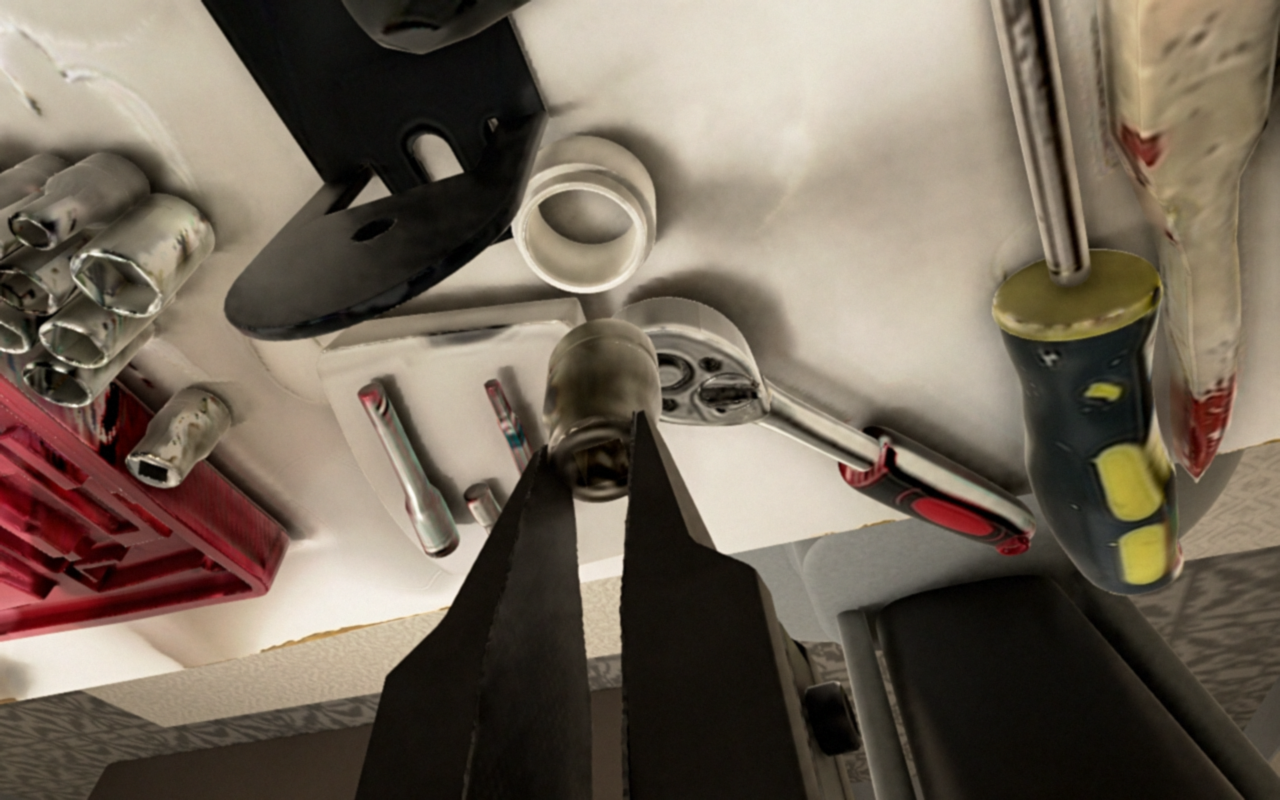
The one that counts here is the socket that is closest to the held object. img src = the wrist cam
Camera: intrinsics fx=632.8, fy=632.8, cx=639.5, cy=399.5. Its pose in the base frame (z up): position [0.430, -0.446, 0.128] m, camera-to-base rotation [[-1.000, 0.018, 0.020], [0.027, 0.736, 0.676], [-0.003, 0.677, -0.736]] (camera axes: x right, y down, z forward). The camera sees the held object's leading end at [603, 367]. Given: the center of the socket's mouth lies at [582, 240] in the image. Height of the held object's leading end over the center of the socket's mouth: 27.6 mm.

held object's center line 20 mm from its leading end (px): [607, 456]
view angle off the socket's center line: 29 degrees
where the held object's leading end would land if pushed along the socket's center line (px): [609, 278]
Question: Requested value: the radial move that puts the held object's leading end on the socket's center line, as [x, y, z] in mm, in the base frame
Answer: [4.7, -8.4, 0.0]
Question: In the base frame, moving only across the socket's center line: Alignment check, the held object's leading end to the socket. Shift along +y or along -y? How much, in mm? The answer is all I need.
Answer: -y, 8.4 mm
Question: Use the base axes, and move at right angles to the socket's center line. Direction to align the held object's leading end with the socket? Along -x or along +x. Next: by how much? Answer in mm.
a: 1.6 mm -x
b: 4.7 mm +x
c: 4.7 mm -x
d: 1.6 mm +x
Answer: b
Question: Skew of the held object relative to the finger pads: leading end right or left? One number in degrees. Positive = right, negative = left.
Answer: 0
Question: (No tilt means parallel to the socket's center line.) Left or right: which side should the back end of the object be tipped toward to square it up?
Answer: Left
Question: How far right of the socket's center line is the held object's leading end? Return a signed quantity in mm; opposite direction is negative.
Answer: +6.0
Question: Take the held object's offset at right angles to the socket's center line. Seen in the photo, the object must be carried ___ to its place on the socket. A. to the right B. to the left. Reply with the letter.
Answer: B
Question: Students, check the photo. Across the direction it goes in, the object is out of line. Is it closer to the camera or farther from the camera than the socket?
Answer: Farther
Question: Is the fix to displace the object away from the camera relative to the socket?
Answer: No
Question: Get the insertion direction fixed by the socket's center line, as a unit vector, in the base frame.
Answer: [0.00, 0.00, -1.00]
